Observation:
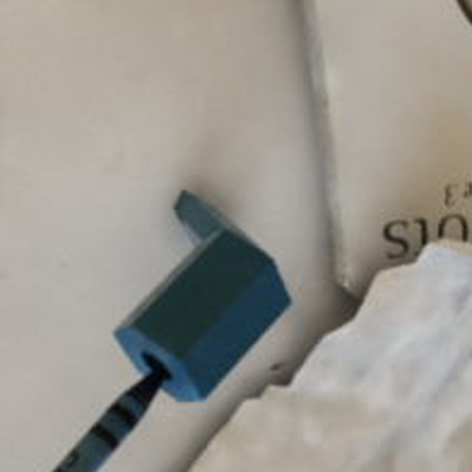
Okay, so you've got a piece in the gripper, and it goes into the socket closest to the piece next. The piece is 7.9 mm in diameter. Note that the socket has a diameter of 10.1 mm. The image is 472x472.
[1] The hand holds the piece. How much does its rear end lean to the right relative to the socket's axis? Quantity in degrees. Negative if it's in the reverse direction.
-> 1
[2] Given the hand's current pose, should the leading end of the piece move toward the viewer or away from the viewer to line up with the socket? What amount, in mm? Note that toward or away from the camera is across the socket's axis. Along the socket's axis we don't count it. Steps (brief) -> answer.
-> Leading end at (160, 372), socket at (156, 366)
Gap along the axis ≈ 0.4 mm
Pushed straight in, it lands at (161, 371)
Its miss has a component of 0.2 px away from the viewer
Scale that way ≈ 1.23 px/mm
Offset = 0.2 / 1.23 = 0.2 mm
Answer: 0.2 mm toward
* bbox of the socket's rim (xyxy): [141, 351, 172, 380]
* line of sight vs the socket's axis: 72 degrees
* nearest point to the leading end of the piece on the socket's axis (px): (155, 367)
